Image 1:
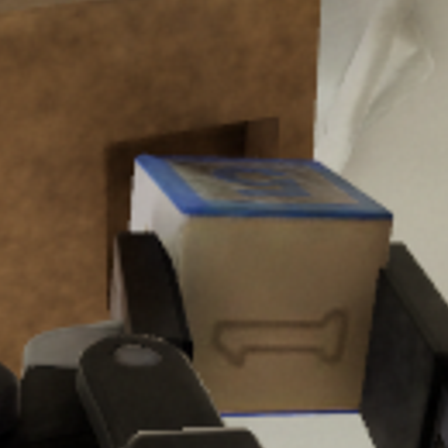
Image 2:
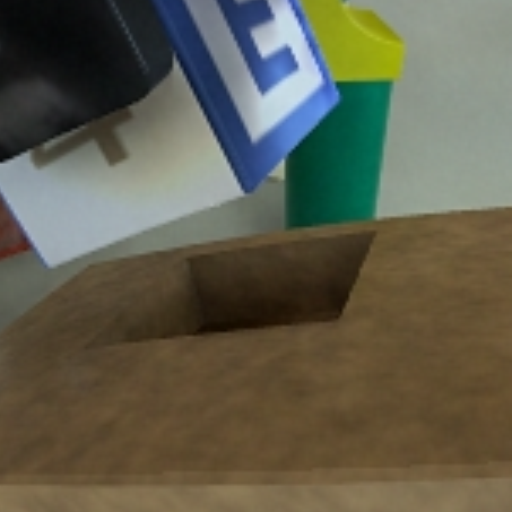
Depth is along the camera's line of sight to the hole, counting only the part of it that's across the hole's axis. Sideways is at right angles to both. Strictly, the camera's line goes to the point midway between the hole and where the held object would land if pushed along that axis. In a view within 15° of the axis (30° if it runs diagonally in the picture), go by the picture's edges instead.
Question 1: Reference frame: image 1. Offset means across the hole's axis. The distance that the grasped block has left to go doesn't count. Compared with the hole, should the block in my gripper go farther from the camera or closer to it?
It should go farther from the camera.
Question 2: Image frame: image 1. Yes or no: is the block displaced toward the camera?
Yes
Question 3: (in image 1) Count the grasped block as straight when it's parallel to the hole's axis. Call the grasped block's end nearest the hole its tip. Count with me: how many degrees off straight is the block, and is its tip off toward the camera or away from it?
14 degrees, away from the camera.
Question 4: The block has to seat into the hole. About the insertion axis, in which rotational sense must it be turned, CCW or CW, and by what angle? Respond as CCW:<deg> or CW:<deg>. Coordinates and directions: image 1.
CCW:8
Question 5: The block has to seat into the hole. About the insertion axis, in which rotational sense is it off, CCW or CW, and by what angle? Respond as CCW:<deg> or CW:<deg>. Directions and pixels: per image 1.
CW:8
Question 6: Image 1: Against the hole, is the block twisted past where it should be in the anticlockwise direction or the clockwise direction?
clockwise
